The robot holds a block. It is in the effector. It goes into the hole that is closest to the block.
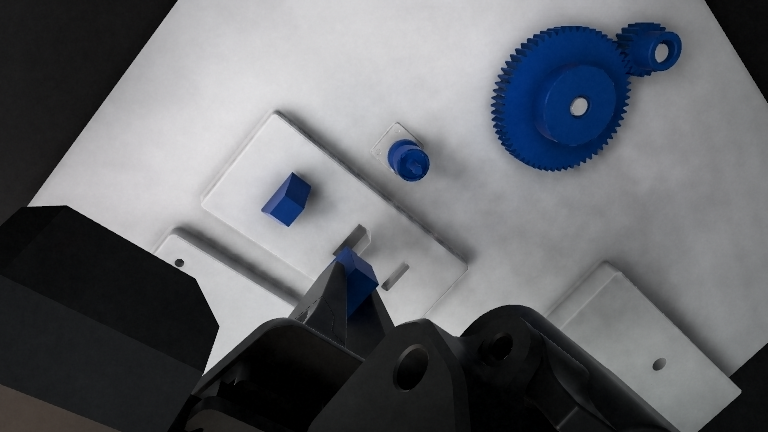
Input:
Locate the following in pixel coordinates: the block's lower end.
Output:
[340, 264]
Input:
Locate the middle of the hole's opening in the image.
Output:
[354, 245]
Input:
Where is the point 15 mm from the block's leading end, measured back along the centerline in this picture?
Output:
[345, 282]
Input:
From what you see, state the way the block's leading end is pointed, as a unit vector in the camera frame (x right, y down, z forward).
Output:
[-0.22, -0.38, 0.90]
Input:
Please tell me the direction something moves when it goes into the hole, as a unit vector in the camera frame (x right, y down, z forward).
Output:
[-0.20, -0.37, 0.91]
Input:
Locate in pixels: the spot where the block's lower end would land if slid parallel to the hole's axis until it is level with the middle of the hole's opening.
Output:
[338, 255]
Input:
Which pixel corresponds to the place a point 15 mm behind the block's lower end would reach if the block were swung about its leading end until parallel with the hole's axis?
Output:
[345, 281]
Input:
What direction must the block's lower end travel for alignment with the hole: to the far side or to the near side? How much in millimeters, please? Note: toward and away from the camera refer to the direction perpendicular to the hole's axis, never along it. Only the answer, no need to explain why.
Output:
Near side, 2.5 mm
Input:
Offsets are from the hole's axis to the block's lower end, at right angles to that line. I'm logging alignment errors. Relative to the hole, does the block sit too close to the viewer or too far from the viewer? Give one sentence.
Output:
It sits too far from the viewer.
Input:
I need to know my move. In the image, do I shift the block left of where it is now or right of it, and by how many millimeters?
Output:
Right of it, 8.1 mm
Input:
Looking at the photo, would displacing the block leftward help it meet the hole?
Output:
No
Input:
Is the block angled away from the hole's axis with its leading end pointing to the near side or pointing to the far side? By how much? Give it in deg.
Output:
Near side, 1°
